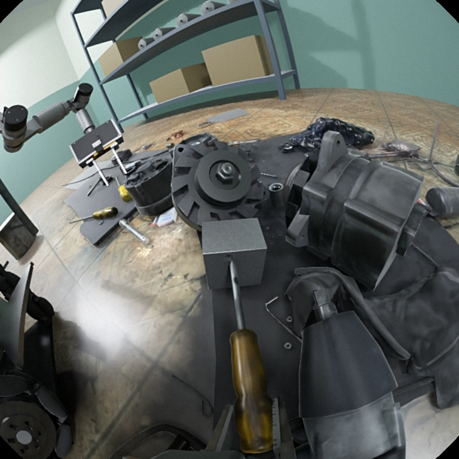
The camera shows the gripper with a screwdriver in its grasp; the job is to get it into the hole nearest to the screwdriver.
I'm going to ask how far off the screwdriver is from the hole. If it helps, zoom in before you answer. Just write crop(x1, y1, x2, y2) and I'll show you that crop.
crop(170, 210, 270, 310)
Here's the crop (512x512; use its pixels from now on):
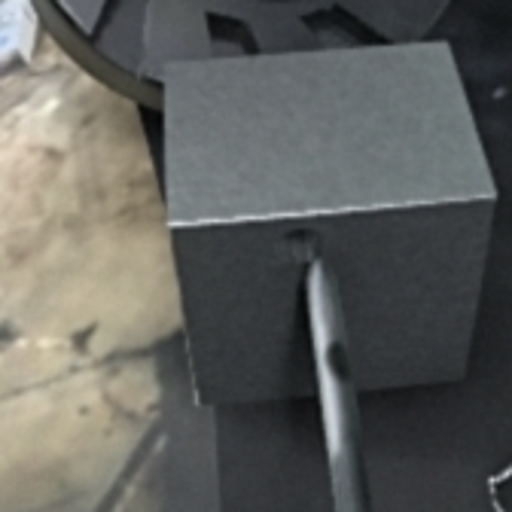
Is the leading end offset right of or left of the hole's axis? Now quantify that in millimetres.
right, 3 mm
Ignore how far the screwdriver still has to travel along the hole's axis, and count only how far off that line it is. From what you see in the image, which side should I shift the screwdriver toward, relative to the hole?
The left
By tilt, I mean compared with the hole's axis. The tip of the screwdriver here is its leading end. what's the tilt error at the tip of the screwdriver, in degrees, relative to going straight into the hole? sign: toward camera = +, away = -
-5°
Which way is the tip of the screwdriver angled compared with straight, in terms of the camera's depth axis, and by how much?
Away from the camera, 5°
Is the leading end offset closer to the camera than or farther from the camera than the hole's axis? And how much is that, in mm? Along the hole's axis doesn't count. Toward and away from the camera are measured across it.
0 mm
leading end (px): [317, 252]
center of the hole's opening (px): [301, 246]
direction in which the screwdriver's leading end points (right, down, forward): [-0.09, -0.60, 0.79]
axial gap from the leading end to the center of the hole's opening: 2 mm
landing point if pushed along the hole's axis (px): [316, 245]
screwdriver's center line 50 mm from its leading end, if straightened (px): [348, 459]
